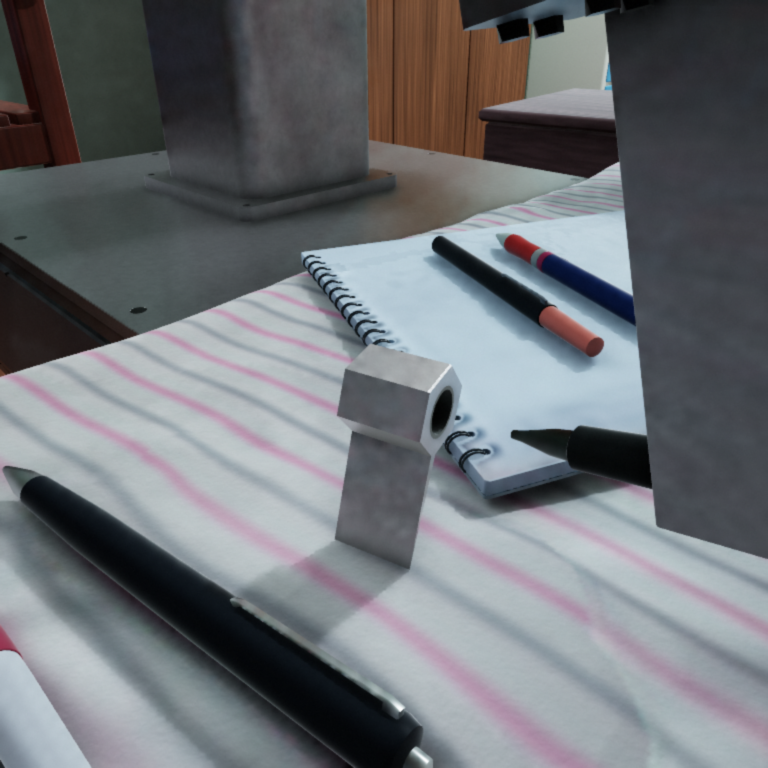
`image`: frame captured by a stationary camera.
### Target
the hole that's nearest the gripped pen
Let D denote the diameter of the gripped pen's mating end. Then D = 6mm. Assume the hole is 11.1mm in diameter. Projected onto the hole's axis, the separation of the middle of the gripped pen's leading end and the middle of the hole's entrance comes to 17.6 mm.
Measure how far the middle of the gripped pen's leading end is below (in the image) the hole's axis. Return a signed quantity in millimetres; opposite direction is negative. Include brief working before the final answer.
Leading end at [513, 434], hole at [442, 412]
Gap along the axis ≈ 17.6 mm
Pushed straight in, it lands at [442, 413]
Its miss has a component of 0.9 px toward the bottom of the picture
Scale that way ≈ 4.24 px/mm
Offset = 0.9 / 4.24 = 0.2 mm
Final answer: 0.2

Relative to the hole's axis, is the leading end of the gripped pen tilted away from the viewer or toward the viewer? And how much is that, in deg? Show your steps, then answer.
If it were straight, the gripped pen would be seen about 76° from end-on
It's seen about 56° from end-on
Its back end leans 76 - 56 = 20° toward the viewer, so its leading end points away from the viewer
Final answer: away, 20 deg

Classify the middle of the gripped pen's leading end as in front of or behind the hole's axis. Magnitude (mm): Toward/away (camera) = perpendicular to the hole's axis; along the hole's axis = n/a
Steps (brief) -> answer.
Leading end at [513, 434], hole at [442, 412]
Gap along the axis ≈ 17.6 mm
Pushed straight in, it lands at [442, 413]
Its miss has a component of 0.2 px away from the viewer
Scale that way ≈ 1.48 px/mm
Offset = 0.2 / 1.48 = 0.1 mm
Final answer: behind, 0.1 mm

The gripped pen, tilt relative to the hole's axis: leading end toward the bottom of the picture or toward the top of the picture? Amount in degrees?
down, 4 deg

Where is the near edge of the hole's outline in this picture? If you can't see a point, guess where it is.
[433, 409]

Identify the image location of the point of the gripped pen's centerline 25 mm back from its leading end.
[618, 455]

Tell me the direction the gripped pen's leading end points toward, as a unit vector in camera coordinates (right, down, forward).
[-0.69, -0.11, 0.72]

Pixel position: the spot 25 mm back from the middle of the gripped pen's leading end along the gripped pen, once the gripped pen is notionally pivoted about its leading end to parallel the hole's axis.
[628, 468]
